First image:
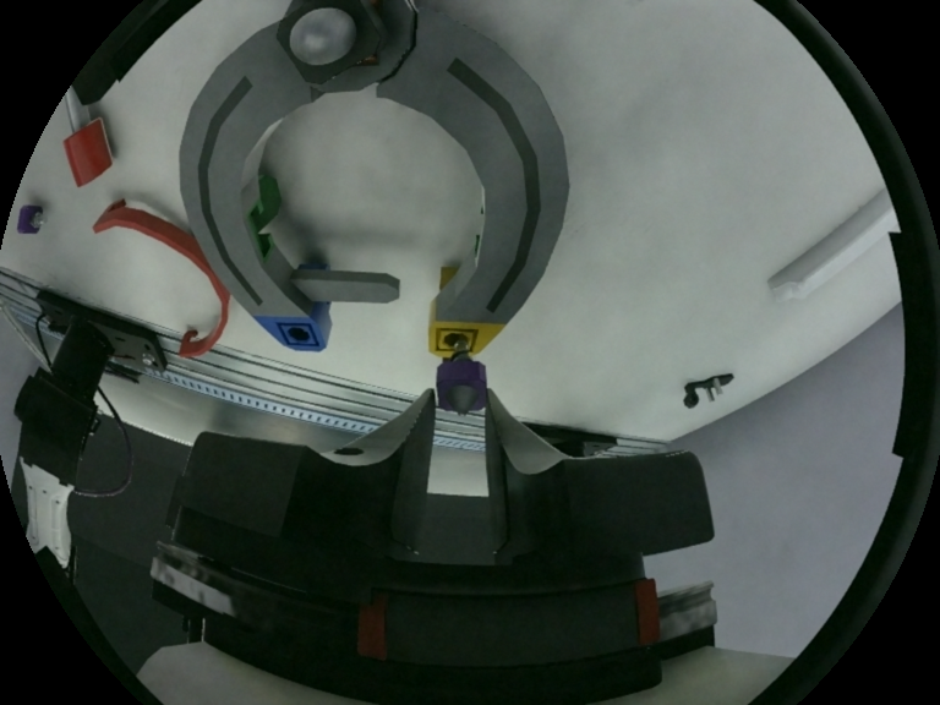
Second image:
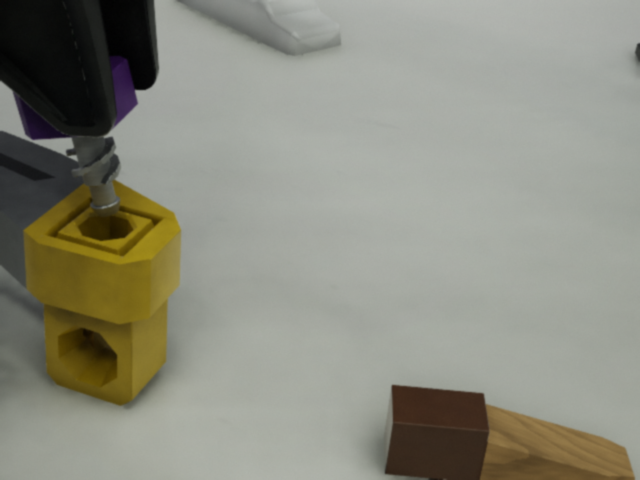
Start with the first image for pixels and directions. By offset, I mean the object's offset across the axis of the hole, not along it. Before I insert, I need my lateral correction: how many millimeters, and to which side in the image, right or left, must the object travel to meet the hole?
2.7 mm, left

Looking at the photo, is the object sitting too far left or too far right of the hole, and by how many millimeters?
Too far right, 2.7 mm

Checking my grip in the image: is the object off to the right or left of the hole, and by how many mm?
Right, 2.7 mm

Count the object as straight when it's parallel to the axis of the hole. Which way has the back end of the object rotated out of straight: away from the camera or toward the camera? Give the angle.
Toward the camera, 14°

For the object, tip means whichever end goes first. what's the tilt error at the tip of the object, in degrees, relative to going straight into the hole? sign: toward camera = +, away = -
-14°

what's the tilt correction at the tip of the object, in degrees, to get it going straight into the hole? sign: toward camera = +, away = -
+14°
